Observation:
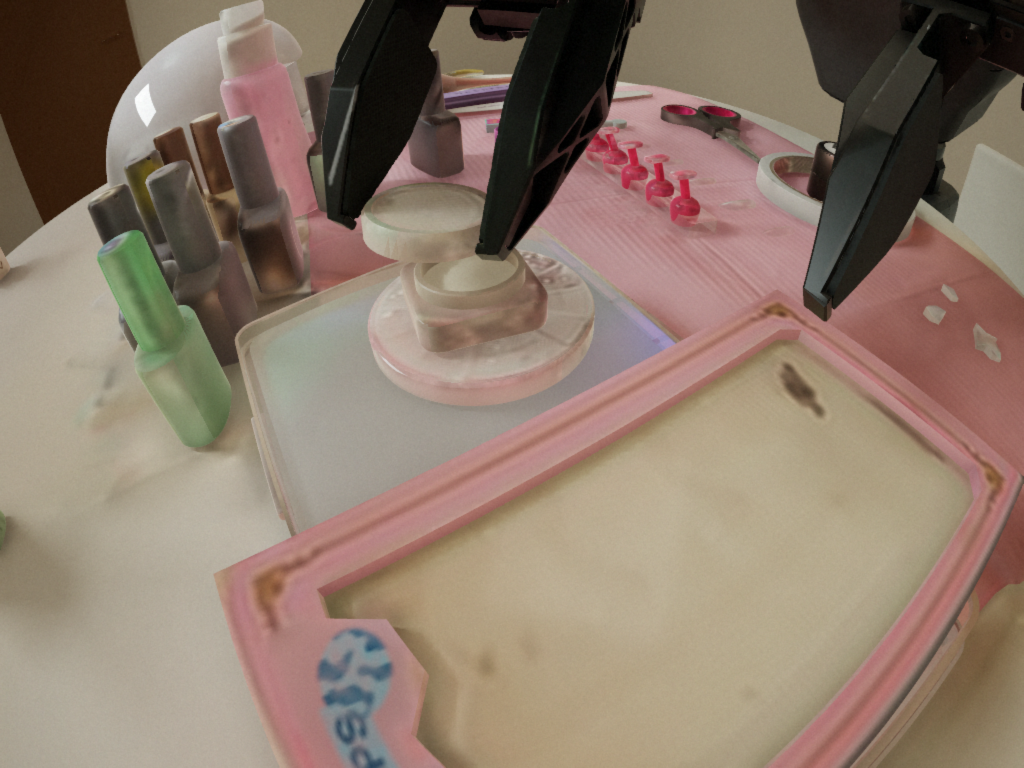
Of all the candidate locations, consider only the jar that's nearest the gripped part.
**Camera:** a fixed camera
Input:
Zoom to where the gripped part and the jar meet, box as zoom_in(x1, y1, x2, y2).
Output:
zoom_in(260, 70, 580, 390)
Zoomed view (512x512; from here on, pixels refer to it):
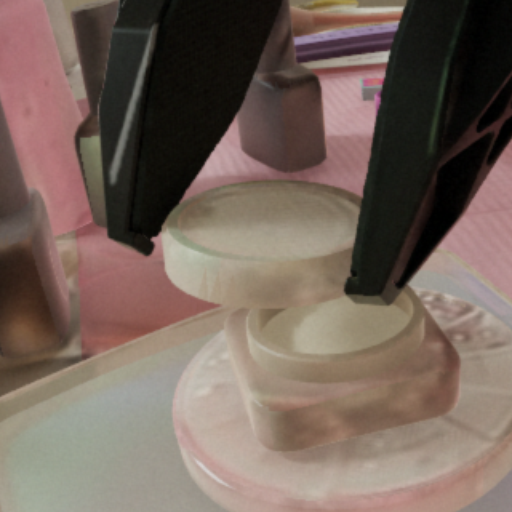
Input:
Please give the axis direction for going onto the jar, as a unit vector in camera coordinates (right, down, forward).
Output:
[0.05, 0.72, 0.70]
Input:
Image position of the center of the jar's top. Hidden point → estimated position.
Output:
(333,312)
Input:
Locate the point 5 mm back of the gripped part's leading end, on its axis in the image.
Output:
(272,226)
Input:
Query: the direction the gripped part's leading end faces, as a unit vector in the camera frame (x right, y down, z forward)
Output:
[-0.07, 0.73, 0.68]
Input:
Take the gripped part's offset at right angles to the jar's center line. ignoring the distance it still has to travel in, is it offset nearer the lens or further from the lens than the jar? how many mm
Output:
further from the lens, 3 mm
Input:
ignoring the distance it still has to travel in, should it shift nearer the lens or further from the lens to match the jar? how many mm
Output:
nearer the lens, 3 mm
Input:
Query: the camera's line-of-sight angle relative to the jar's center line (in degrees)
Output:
59°
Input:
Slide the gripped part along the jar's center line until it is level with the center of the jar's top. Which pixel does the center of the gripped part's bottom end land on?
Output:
(280,308)
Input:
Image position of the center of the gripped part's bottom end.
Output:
(273,257)
